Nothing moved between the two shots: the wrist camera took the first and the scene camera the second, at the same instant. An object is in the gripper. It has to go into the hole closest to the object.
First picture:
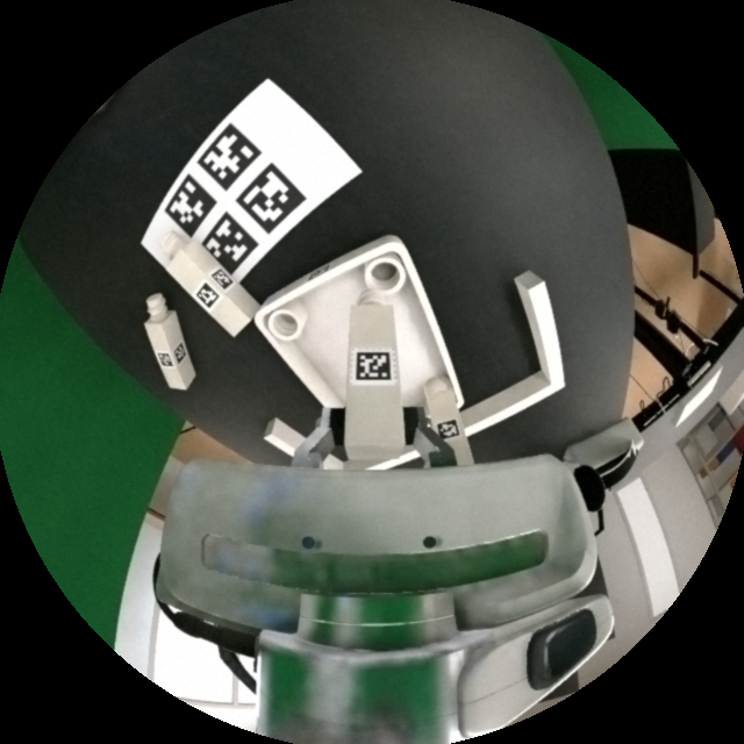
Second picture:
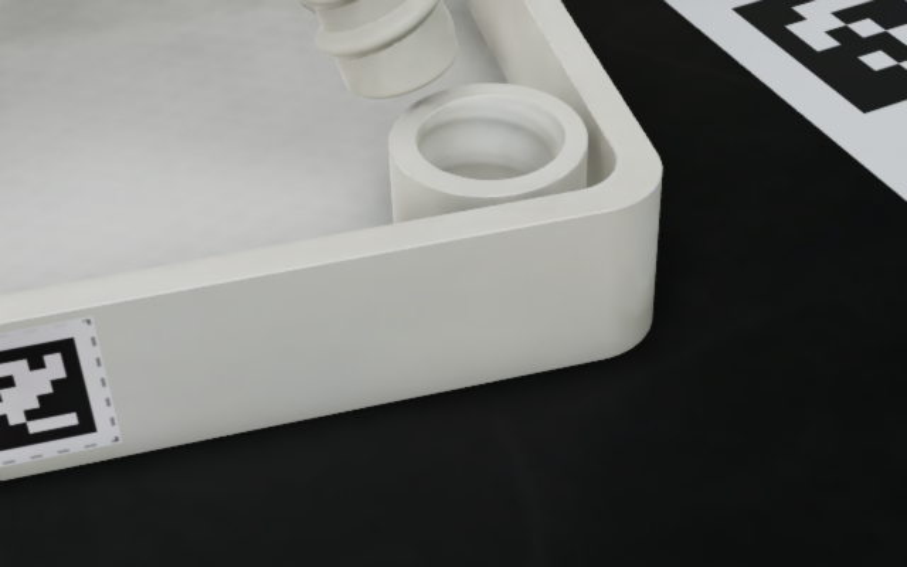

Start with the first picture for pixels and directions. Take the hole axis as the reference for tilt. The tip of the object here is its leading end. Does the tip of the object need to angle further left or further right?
Further left
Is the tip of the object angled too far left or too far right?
Too far right
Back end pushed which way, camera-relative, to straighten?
Toward the camera.
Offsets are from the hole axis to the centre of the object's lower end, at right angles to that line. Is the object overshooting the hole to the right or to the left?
left
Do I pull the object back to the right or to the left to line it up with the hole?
right
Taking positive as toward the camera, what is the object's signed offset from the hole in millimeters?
-16 mm
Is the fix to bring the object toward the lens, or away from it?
Toward the lens, 16 mm.
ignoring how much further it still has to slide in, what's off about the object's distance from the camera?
it's too far
